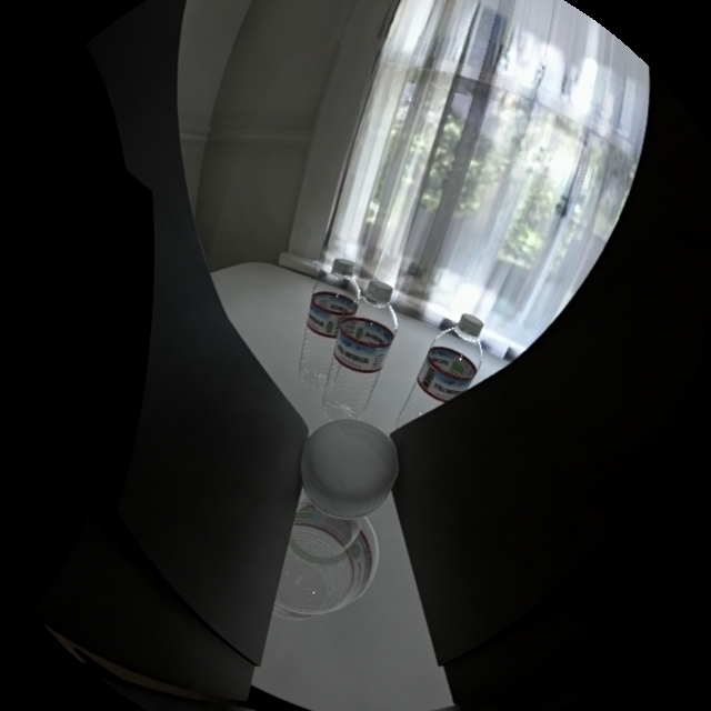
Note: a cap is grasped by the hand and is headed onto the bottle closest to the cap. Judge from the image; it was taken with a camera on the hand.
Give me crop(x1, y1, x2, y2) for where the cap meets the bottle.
crop(230, 390, 430, 590)
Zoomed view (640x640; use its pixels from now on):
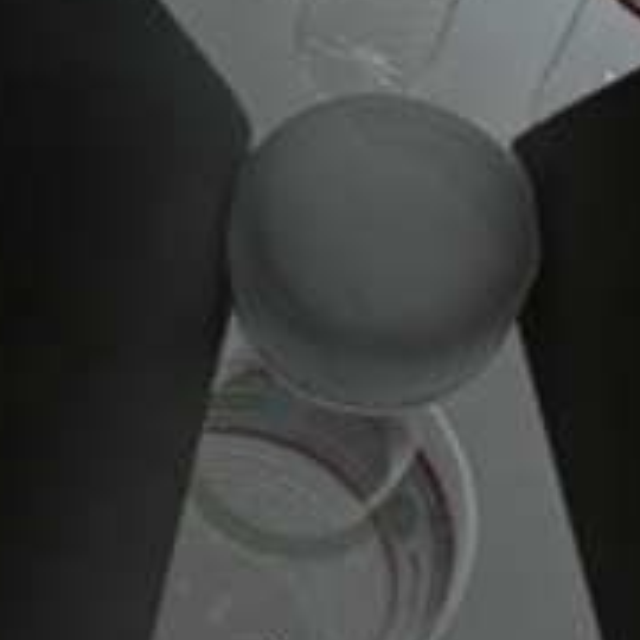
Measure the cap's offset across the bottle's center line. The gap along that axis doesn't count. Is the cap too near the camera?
No
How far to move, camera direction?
7.4 mm toward the camera.
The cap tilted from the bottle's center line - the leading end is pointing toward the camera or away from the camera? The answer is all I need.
Away
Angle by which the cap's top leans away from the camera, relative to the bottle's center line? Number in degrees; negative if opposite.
-9.1
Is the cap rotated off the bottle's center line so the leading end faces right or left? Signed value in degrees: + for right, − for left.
+6.2
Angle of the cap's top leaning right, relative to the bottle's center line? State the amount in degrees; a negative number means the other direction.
-6.2
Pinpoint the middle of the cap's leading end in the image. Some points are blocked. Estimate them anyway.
[374, 281]
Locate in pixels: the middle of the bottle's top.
[295, 444]
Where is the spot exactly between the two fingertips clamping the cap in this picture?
[368, 170]
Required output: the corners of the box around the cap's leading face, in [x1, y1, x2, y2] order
[231, 164, 514, 415]
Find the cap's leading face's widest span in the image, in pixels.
285 px
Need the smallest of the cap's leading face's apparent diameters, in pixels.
248 px
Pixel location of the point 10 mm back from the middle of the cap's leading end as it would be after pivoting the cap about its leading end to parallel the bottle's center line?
[399, 226]
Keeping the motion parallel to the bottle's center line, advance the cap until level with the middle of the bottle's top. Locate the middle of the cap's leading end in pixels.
[319, 397]
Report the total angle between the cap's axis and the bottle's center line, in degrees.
11.0 degrees
